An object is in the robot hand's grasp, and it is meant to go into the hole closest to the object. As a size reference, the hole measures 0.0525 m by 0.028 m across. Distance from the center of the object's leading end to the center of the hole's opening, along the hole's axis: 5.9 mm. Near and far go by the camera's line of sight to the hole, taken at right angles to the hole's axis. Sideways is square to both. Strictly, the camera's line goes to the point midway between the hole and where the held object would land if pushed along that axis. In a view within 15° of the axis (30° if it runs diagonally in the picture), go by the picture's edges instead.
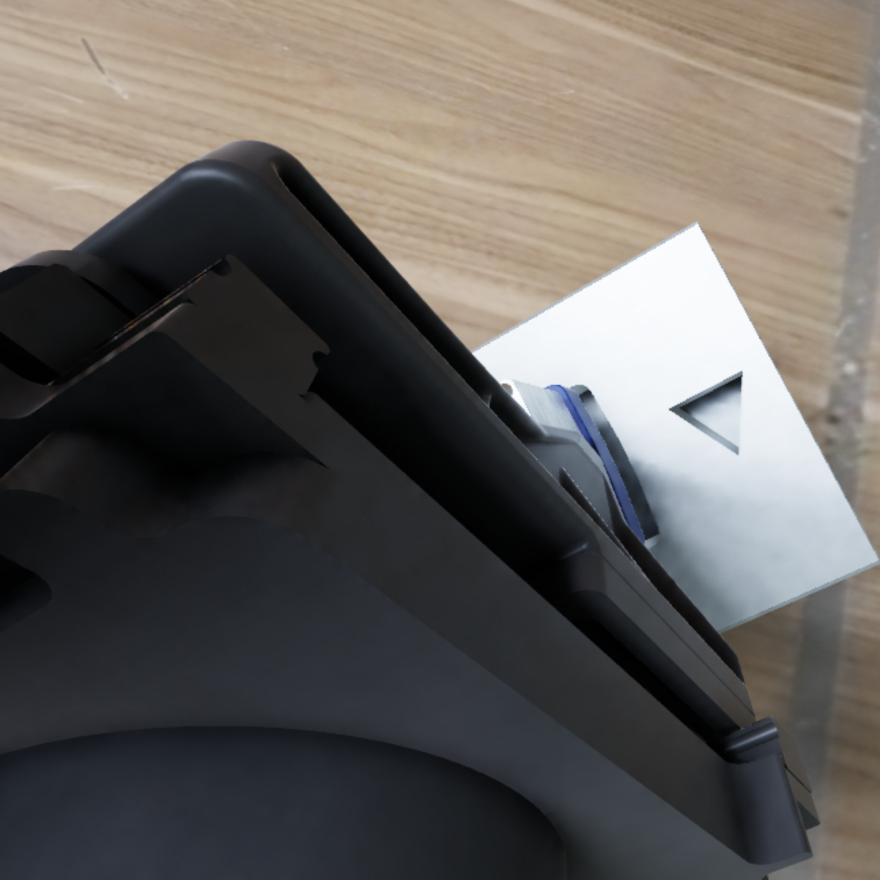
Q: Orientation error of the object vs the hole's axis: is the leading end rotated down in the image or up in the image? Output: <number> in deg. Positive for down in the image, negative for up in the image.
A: 7
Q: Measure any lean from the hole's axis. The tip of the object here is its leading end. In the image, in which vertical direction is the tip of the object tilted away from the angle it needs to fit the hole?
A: Down
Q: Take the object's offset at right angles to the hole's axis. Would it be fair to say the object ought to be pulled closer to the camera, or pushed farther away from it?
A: pulled
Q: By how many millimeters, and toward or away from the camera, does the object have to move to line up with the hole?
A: 1.7 mm toward the camera.
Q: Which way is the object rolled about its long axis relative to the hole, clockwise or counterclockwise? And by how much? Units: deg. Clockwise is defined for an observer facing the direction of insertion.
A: counterclockwise, 1°
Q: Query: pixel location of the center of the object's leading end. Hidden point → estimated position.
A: (575, 482)
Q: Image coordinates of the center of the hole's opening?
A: (586, 477)
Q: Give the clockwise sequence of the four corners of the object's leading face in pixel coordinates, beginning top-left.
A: (504, 425), (578, 382), (654, 545), (572, 585)
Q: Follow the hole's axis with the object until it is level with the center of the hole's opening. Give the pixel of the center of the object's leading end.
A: (581, 479)
